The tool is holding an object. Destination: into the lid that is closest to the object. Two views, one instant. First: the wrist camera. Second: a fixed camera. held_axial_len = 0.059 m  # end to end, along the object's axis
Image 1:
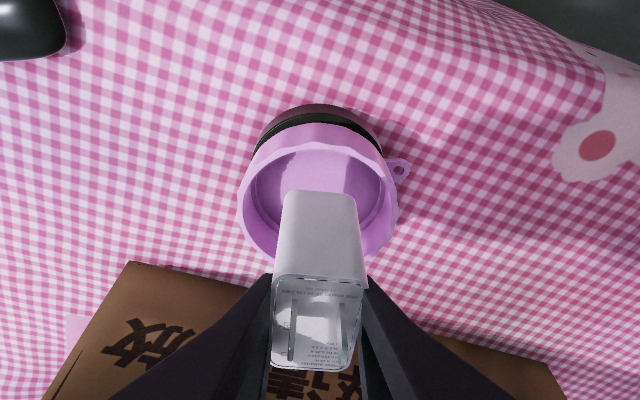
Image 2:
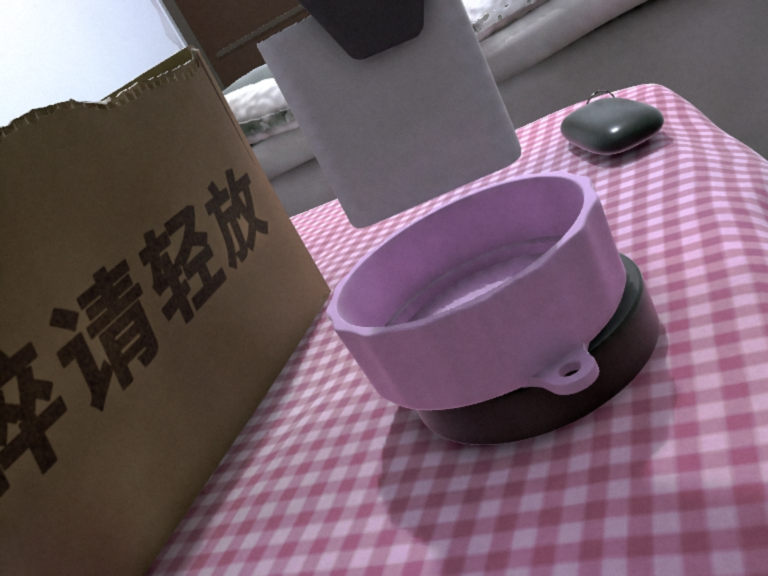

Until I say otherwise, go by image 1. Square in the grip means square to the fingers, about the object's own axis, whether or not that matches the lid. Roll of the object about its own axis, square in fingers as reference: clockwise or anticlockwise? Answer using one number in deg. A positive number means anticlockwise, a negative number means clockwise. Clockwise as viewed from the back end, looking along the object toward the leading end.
-6

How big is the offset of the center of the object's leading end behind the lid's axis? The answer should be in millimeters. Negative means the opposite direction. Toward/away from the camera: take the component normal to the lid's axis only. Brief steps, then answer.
Image 1: leading end at (315, 234), lid at (317, 216)
Image 2: leading end at (436, 182), lid at (454, 246)
Let g be the gap along the axis, d the offset away from image 1's camera, and s the offset to the right in image 1
s ≈ -0.6 mm
In image 1 it looks 6.9 mm out along the axis: 0.59 g + 0.81 d = 6.9
In image 2 it looks 14.9 mm out along the axis: 0.94 g + 0.02 d - 0.35 s = 14.9
Solving: g = 15.7 mm, d = -2.9 mm
Answer: -2.9

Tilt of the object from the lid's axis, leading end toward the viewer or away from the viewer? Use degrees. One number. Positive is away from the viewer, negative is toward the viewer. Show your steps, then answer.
If it were straight, the object would be seen about 39° from end-on
It's seen about 38° from end-on
Its back end leans 39 - 38 = 1° toward the viewer, so its leading end points away from the viewer
Answer: 1

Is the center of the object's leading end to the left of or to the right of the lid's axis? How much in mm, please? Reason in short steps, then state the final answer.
Leading end at (315, 234), lid at (317, 216)
Gap along the axis ≈ 15.8 mm
Pushed straight in, it lands at (316, 210)
Its miss has a component of 1.4 px to the left
Scale that way ≈ 2.38 px/mm
Offset = 1.4 / 2.38 = 0.6 mm
Answer: Left, 0.6 mm
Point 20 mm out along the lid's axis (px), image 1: (316, 247)
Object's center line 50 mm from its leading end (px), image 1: (313, 347)
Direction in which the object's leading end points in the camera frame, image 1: [0.00, -0.54, 0.84]
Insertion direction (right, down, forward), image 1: [0.01, -0.55, 0.83]
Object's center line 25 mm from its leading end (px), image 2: (389, 79)
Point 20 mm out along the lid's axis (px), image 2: (417, 172)
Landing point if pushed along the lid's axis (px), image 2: (465, 240)
